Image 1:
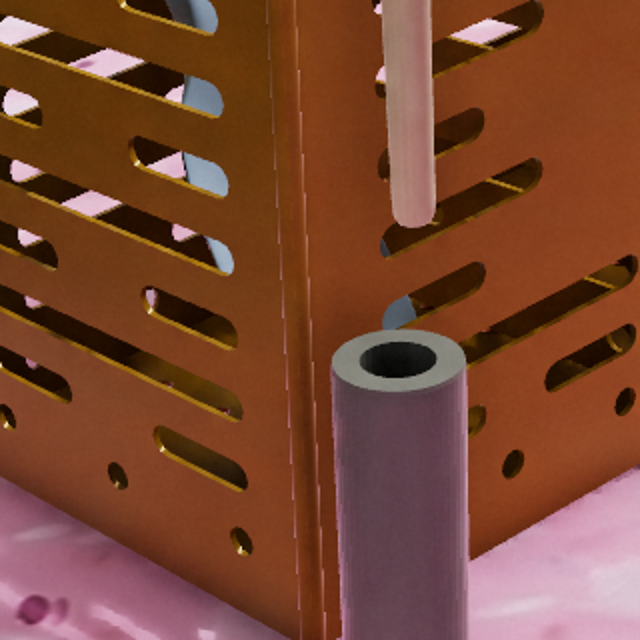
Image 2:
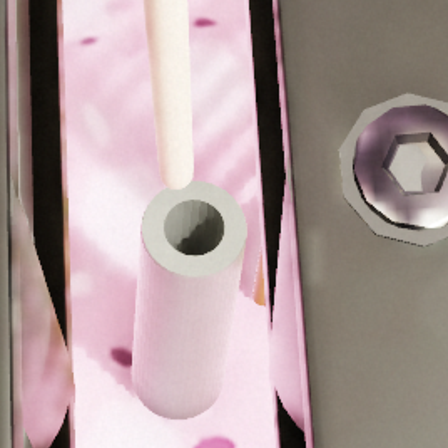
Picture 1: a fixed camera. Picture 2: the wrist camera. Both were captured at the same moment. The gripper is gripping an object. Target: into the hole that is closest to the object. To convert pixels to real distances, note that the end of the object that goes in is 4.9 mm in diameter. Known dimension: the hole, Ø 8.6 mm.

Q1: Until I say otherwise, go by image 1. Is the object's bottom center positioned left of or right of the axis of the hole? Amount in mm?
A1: 2.2 mm right
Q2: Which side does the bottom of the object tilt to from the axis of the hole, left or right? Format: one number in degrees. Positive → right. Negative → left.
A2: 1
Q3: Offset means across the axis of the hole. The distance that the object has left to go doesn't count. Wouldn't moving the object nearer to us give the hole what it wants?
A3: No
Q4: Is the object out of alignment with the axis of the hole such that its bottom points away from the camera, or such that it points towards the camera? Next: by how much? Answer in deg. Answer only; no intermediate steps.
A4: 4° away
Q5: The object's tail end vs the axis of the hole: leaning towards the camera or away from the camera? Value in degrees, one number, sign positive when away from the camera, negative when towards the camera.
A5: -4
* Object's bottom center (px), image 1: (414, 221)
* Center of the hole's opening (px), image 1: (397, 359)
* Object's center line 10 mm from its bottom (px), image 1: (411, 138)
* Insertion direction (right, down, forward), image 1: [0.13, 0.85, 0.50]
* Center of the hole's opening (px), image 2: (194, 227)
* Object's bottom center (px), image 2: (176, 177)
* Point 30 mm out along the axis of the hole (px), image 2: (206, 119)
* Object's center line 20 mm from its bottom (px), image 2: (171, 98)
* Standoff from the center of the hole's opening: 18.9 mm
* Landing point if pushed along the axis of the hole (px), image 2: (170, 243)
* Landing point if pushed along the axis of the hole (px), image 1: (417, 374)
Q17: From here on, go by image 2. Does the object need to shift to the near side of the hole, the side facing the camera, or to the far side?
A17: far
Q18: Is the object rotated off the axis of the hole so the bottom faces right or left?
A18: Right
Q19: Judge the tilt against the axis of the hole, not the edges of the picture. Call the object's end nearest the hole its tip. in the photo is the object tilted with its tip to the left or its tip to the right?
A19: right
